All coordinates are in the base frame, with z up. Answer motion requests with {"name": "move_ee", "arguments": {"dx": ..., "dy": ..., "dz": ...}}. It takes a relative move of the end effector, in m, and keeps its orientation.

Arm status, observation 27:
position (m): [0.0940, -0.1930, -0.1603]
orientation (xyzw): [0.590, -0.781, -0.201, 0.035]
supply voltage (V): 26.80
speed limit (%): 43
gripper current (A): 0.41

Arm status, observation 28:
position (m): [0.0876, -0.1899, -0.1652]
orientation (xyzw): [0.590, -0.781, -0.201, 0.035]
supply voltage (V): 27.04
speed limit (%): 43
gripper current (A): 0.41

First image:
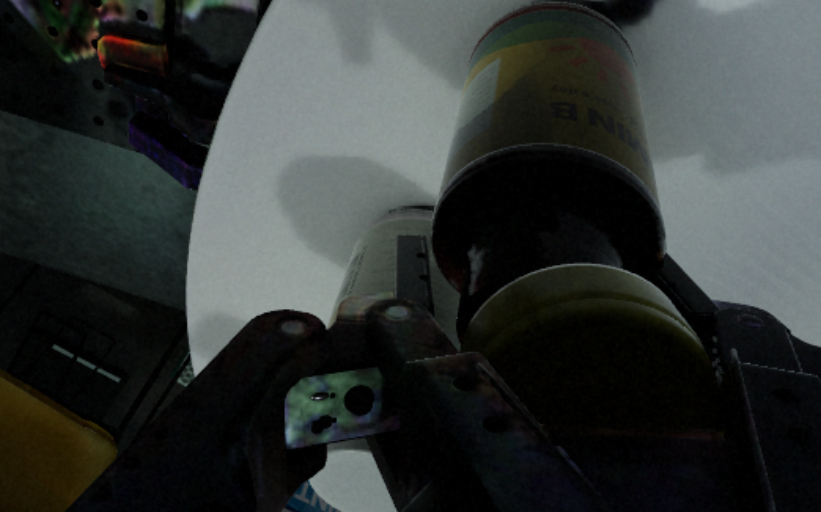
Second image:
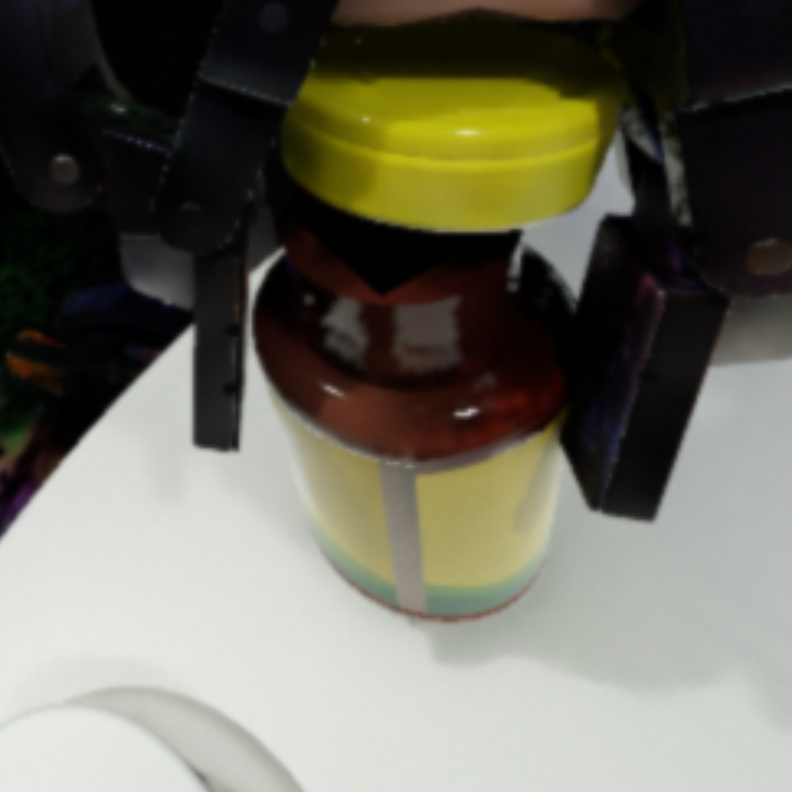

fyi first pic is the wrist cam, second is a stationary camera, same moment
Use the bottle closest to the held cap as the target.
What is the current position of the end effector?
[0.0876, -0.1899, -0.1652]

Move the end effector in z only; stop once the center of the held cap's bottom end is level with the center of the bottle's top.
{"name": "move_ee", "arguments": {"dx": 0.0000, "dy": 0.0000, "dz": -0.0081}}

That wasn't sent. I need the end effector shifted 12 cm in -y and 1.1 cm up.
{"name": "move_ee", "arguments": {"dx": 0.0000, "dy": -0.1200, "dz": 0.0110}}
